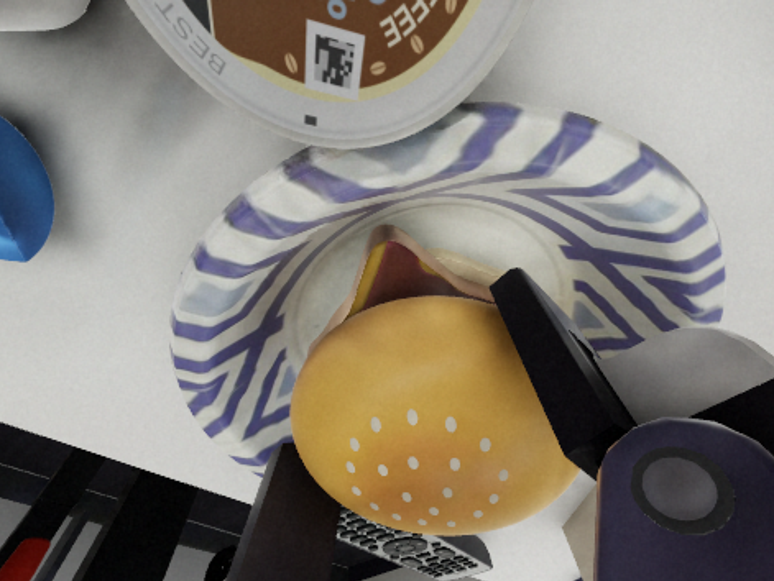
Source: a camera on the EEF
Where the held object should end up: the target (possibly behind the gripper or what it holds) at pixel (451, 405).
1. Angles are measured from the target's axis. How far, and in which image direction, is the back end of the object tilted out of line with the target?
6° to the left
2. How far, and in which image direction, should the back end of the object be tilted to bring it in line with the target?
6° to the right
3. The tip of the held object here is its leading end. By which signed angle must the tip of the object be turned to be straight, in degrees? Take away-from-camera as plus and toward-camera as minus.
-11°
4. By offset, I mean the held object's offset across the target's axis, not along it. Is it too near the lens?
Yes
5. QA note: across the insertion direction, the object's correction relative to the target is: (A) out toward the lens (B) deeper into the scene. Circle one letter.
B
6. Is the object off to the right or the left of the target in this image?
The left
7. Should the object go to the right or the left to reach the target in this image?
The right
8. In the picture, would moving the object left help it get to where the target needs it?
No
